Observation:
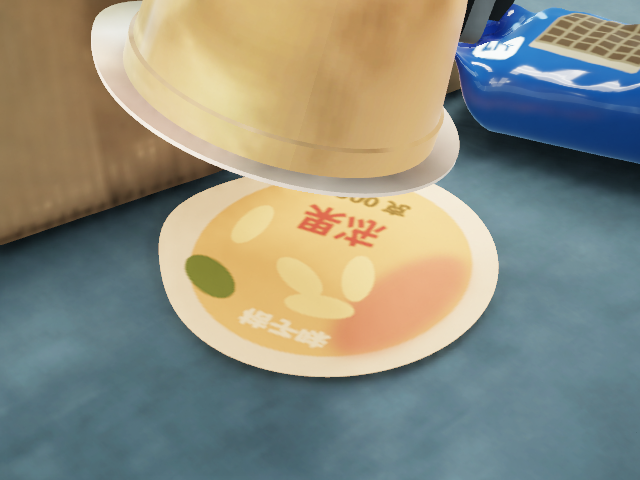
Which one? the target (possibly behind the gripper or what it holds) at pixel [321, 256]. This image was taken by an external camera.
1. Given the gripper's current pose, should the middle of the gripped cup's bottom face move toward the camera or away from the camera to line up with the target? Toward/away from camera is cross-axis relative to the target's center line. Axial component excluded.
Away

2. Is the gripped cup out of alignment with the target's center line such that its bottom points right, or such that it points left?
Left

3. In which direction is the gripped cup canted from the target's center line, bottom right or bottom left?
Left

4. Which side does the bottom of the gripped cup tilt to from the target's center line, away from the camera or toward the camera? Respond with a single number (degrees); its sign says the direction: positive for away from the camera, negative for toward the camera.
-6

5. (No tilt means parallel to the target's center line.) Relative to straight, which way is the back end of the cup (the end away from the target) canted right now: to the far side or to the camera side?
Far side

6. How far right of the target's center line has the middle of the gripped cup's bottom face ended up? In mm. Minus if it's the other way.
-10.5

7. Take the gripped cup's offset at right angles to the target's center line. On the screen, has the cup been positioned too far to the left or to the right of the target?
It has been positioned too far to the left.

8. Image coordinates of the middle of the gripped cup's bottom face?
[271, 89]

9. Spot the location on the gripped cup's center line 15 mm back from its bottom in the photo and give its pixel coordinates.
[289, 31]

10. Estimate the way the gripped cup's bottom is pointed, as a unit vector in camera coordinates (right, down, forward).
[-0.28, 0.81, 0.51]

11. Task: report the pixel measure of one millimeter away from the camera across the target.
2.4

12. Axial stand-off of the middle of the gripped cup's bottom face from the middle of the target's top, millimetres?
53.5 mm

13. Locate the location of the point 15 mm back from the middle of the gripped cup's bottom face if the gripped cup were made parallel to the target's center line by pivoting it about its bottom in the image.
[268, 32]

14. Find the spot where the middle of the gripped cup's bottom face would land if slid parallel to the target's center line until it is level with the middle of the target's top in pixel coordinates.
[282, 264]

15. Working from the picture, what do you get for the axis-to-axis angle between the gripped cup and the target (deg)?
19
